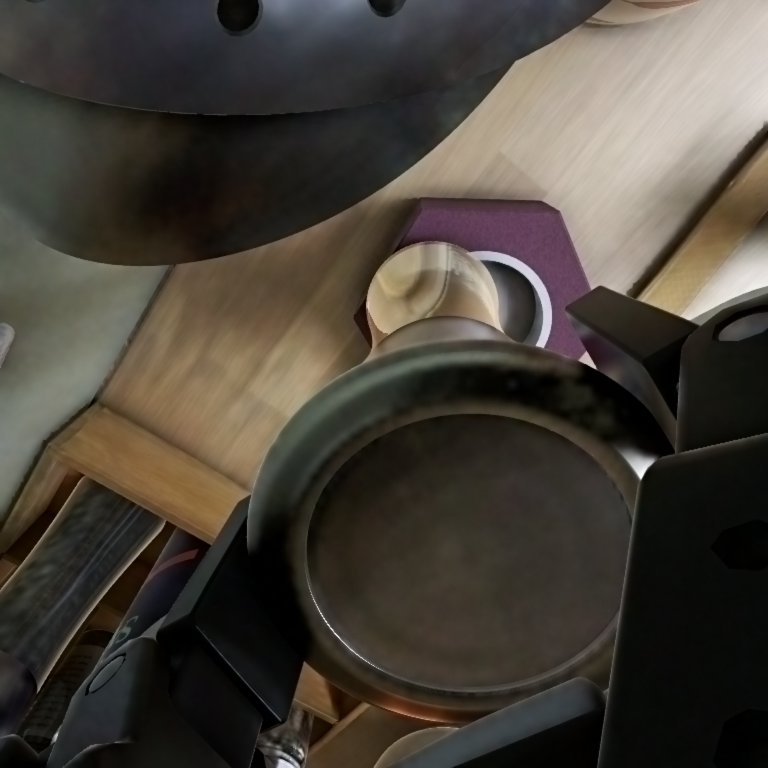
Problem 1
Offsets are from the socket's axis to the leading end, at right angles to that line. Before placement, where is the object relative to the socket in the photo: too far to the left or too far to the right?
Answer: It's too far to the left.
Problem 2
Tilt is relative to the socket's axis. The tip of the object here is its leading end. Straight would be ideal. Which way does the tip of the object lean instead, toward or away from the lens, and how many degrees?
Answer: Away from the lens, 6°
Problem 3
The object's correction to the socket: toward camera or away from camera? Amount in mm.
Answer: Away from camera, 16 mm.
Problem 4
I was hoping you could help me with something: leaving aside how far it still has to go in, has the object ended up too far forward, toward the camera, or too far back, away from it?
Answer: forward
